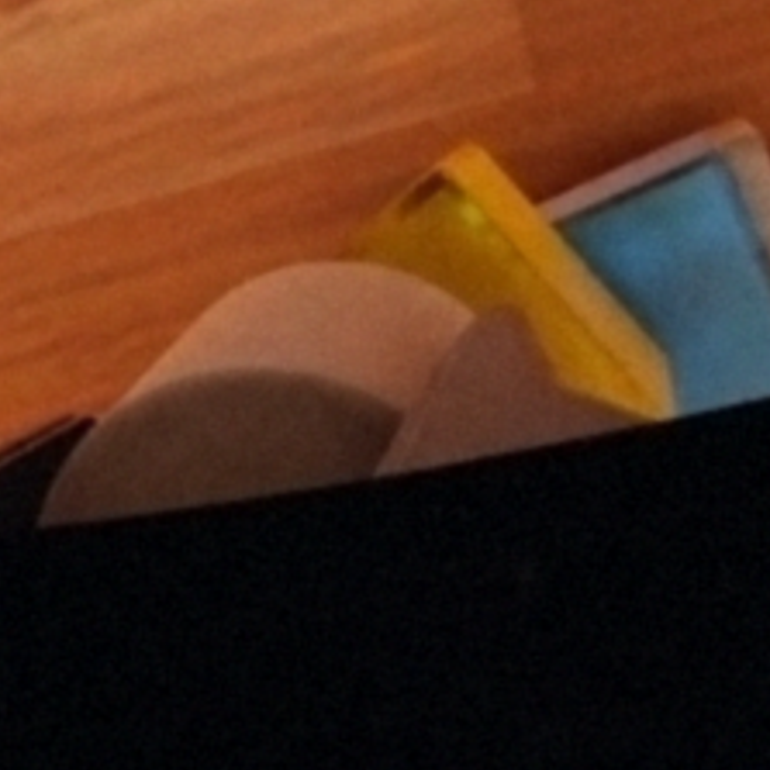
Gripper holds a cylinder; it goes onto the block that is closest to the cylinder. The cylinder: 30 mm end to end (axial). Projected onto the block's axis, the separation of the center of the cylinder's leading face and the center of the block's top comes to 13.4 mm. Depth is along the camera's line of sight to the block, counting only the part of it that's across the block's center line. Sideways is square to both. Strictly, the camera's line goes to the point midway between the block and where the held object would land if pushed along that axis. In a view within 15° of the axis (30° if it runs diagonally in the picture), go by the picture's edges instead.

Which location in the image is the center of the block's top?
(420, 416)

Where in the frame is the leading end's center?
(344, 449)

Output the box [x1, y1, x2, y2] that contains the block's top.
[173, 161, 684, 657]

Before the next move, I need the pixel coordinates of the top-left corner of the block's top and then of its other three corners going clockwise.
(173, 396), (439, 161), (684, 438), (402, 657)

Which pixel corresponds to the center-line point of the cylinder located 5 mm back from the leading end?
(333, 471)

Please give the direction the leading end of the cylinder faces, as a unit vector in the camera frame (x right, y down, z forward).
[0.22, -0.24, 0.95]

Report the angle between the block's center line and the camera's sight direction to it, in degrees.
15 degrees

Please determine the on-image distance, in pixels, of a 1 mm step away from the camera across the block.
11.8

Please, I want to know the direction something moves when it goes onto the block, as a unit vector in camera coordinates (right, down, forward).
[0.23, -0.18, 0.96]

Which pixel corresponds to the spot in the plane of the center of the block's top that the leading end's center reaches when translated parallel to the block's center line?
(371, 408)

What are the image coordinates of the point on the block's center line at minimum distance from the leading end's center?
(397, 458)

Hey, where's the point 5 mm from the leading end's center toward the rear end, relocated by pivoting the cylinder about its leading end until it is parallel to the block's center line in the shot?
(332, 466)

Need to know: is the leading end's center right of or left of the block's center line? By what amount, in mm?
left, 4 mm

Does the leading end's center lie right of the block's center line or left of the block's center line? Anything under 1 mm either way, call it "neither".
left

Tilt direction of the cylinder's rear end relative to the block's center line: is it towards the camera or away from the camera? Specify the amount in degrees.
away, 3 degrees
